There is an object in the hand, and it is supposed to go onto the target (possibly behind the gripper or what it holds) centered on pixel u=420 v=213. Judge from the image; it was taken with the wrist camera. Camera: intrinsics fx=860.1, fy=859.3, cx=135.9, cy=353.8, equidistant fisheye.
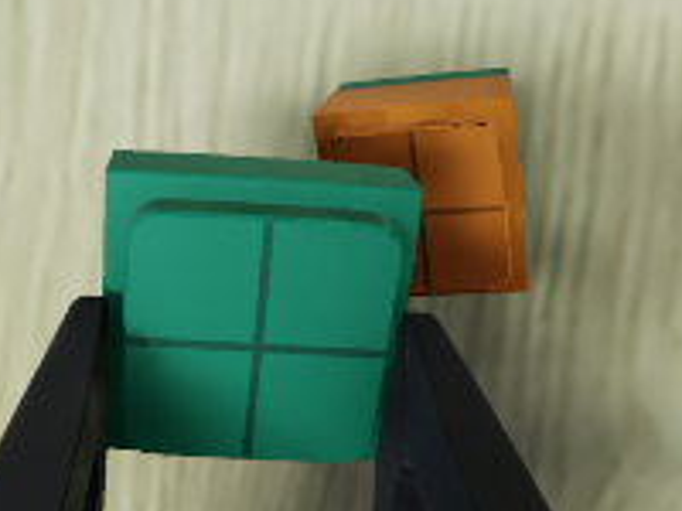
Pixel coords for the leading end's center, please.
(249, 293)

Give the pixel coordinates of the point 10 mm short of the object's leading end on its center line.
(255, 329)

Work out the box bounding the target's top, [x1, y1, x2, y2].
[322, 120, 513, 297]

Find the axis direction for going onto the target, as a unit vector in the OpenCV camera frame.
[0.38, -0.46, 0.80]

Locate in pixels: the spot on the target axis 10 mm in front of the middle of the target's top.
(414, 235)

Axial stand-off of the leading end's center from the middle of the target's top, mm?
41 mm

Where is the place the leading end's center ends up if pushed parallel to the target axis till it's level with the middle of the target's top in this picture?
(319, 187)

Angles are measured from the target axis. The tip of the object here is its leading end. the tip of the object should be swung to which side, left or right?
right

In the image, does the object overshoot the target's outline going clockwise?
Yes.

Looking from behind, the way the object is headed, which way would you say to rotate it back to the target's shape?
Counterclockwise.

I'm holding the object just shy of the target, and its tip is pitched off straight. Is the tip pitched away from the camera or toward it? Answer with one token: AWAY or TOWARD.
AWAY

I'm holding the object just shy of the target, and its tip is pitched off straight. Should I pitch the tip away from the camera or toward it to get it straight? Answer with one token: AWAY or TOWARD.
TOWARD
